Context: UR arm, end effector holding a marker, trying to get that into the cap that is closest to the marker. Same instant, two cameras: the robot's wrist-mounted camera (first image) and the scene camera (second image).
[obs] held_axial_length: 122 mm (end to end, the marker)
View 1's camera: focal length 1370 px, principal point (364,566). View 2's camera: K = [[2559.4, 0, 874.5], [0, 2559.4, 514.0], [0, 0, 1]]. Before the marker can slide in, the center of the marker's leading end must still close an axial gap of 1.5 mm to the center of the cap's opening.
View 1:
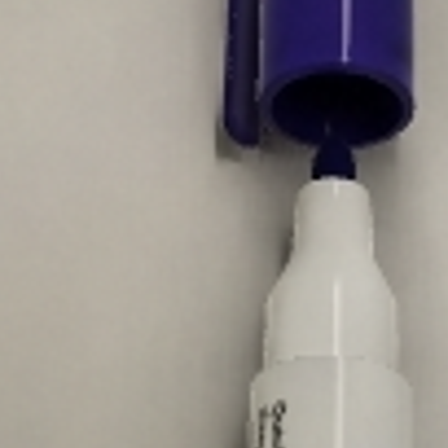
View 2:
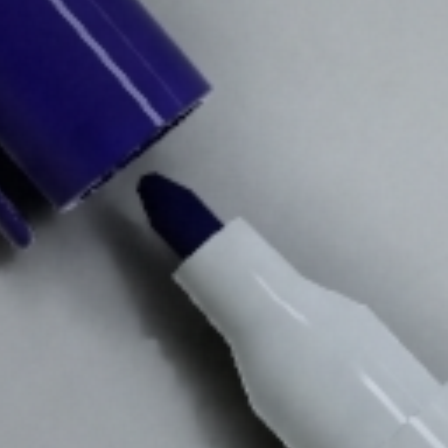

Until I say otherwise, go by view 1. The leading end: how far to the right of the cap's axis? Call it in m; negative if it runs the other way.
-0.0002

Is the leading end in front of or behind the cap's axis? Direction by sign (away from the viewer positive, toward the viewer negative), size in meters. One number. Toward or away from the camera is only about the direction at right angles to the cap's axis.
0.0020

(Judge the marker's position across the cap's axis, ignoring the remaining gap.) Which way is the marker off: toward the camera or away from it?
Away from the camera, 2.0 mm.

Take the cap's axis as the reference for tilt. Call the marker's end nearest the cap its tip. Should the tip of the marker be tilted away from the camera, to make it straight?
No

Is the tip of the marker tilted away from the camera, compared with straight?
Yes
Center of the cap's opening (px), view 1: (336,110)
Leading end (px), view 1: (334,135)
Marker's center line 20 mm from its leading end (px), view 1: (331,311)
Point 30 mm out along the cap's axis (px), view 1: (334,394)
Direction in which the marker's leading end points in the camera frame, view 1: [0.01, -0.95, 0.32]
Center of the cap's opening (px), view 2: (138,151)
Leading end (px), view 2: (141,175)
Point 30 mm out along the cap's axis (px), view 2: (385,439)
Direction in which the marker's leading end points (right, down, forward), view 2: [-0.66, -0.74, -0.17]
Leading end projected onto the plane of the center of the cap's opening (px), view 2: (128,161)
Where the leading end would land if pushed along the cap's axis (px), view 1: (334,121)
